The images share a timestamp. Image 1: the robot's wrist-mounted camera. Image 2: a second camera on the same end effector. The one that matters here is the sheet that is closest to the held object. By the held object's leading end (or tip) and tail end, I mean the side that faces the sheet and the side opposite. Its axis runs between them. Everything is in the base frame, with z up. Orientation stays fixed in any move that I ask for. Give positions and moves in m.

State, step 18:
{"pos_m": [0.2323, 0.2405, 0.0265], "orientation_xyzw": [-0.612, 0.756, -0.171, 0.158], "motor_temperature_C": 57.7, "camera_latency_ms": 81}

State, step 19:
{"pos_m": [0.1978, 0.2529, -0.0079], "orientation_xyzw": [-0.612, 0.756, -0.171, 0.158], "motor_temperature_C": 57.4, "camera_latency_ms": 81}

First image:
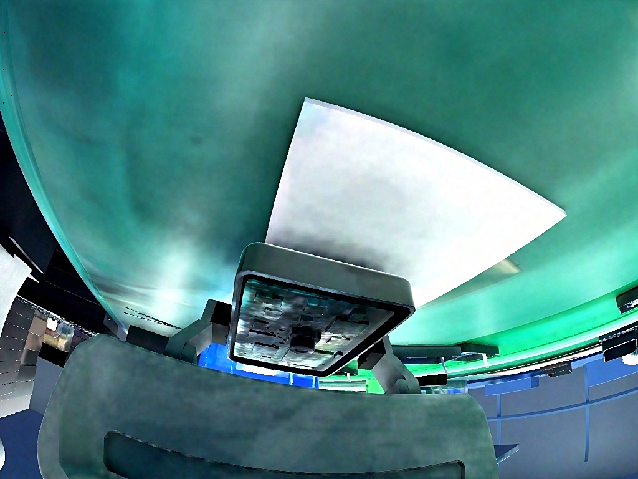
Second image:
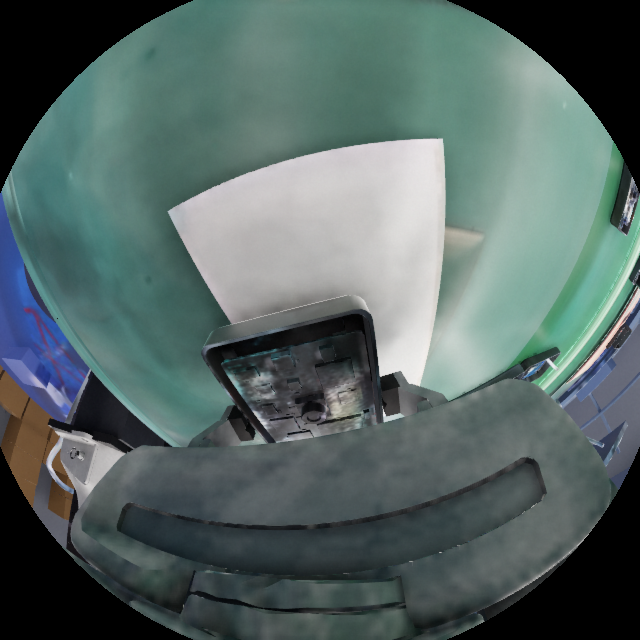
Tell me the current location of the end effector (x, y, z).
[0.1978, 0.2529, -0.0079]

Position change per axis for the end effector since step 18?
[-0.0345, 0.0124, -0.0344]
